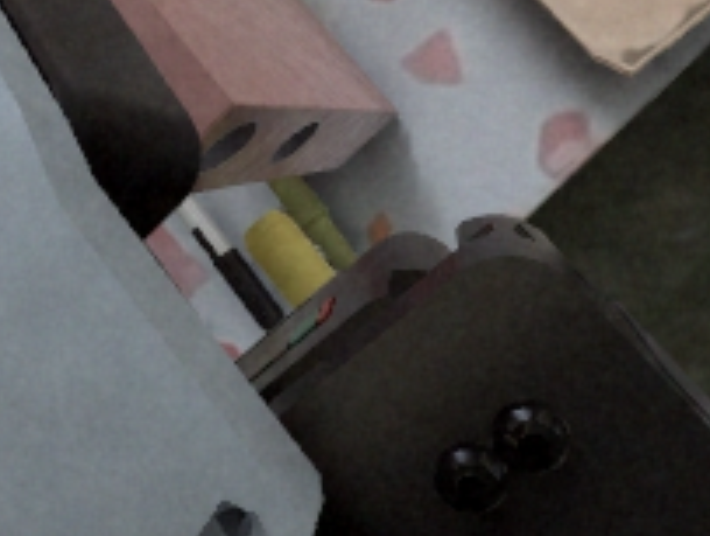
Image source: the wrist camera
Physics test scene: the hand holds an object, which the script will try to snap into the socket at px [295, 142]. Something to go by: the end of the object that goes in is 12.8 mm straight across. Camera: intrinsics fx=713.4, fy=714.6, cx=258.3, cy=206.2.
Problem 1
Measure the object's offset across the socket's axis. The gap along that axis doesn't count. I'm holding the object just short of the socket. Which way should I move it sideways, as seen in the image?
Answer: Right.

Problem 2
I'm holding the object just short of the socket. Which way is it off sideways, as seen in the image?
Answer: Left.
